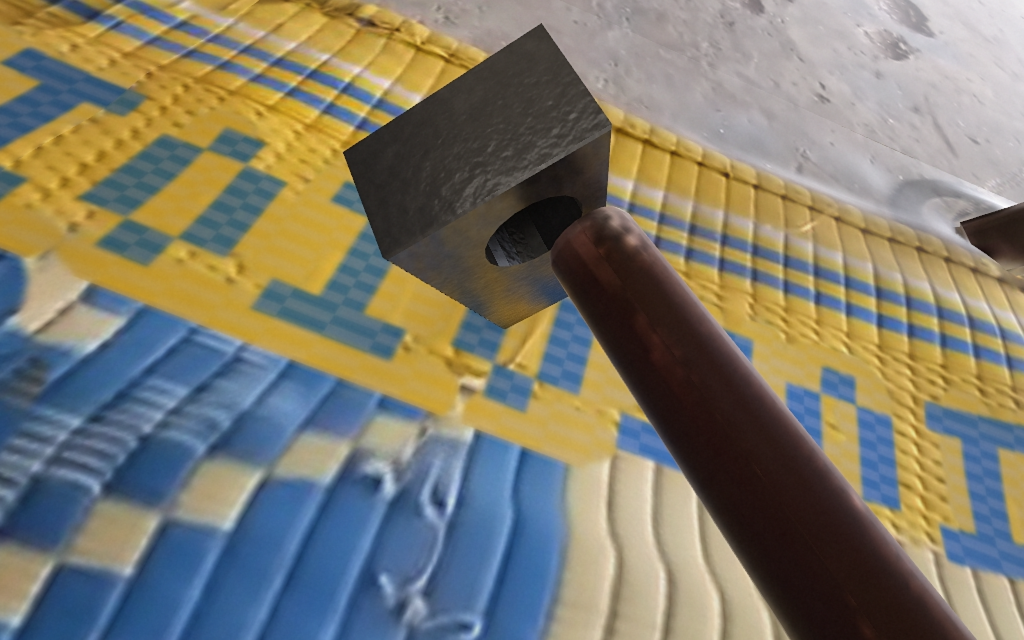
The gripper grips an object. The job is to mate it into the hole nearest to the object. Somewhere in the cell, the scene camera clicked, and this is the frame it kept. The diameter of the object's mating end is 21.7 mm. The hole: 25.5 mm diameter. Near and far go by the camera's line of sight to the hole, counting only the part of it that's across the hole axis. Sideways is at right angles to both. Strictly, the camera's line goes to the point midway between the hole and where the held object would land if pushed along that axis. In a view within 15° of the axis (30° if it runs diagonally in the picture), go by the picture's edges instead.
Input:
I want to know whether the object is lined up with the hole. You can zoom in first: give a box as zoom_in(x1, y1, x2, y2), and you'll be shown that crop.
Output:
zoom_in(310, 0, 870, 560)
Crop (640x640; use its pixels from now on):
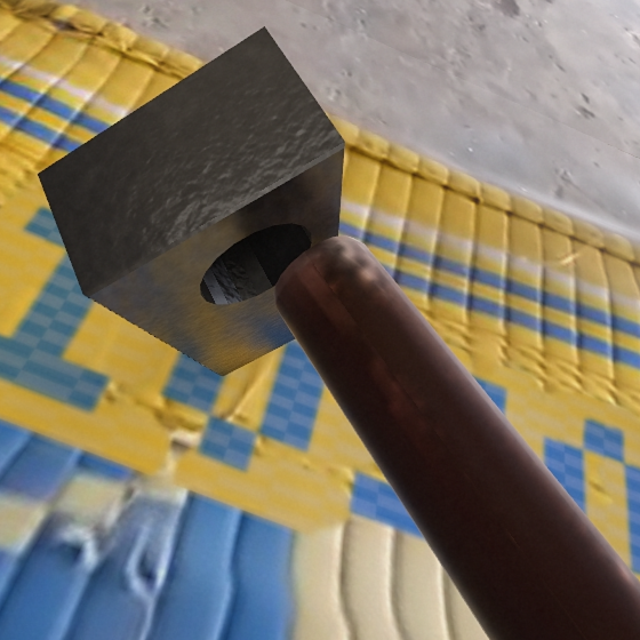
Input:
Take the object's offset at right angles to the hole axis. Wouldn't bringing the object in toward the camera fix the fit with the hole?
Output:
Yes
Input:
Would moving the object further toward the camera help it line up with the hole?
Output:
Yes
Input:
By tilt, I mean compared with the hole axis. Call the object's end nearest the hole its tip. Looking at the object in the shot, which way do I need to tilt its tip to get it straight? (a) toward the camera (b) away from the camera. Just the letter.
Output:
a
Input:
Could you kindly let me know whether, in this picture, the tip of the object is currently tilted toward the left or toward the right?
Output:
The tip is tilted toward the left.
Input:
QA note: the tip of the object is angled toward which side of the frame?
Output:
Left
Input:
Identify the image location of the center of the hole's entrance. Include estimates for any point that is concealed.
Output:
x=256, y=268
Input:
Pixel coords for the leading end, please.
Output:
x=314, y=272
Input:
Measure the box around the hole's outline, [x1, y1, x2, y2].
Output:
[200, 224, 311, 304]
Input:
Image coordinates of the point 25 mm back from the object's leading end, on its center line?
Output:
x=383, y=368
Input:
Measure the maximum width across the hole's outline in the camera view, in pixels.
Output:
126
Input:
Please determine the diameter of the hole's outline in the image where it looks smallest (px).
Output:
57
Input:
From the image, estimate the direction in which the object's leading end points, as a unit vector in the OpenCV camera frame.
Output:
[-0.45, -0.82, 0.35]
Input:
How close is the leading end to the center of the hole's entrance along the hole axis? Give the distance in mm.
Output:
5.2 mm
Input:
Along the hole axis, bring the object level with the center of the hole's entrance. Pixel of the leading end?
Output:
x=303, y=253
